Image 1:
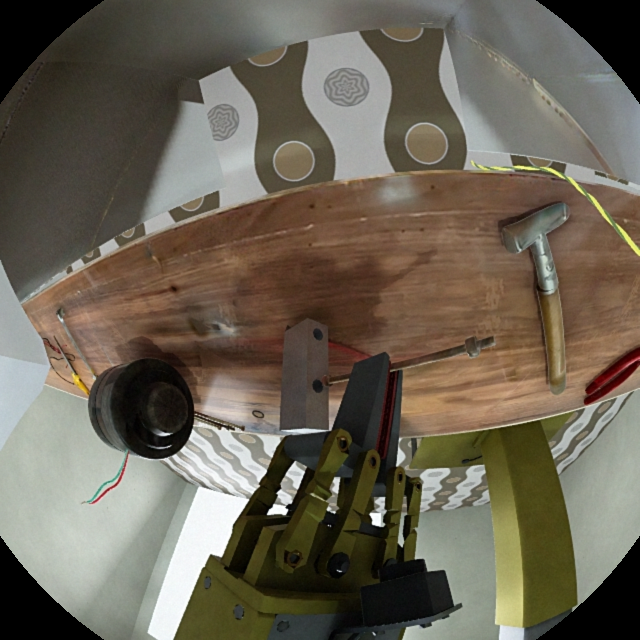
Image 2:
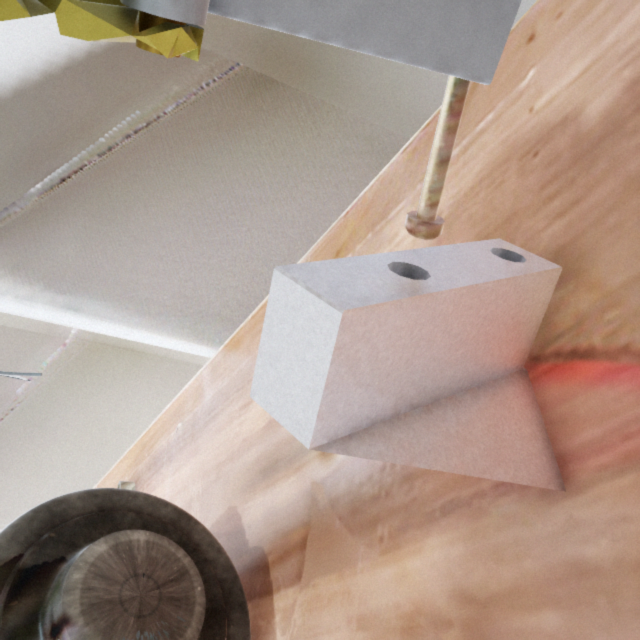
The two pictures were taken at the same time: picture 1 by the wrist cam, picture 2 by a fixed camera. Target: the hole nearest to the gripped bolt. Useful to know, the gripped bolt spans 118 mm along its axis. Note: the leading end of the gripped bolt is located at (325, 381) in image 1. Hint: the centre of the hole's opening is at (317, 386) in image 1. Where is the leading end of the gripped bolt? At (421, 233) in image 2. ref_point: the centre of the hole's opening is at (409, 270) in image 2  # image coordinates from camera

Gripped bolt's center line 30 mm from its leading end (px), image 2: (454, 100)
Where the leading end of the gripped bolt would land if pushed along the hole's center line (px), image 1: (317, 383)
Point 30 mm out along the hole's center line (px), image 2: (445, 143)
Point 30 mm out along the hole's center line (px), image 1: (347, 377)
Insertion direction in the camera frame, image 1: [-0.65, 0.36, 0.66]
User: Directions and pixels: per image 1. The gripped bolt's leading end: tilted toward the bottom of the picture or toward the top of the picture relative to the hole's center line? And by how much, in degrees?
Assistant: Up, 4 degrees
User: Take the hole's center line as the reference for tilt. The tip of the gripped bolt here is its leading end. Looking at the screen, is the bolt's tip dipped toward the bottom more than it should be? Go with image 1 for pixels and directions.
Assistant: No
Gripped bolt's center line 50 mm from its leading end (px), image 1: (382, 369)
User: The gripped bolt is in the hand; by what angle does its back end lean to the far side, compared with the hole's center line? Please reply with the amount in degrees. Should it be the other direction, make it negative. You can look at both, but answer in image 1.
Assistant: -1
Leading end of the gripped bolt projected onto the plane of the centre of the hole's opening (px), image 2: (411, 268)
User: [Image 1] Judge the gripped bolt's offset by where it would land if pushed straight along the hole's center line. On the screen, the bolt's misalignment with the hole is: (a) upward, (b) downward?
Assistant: (a) upward
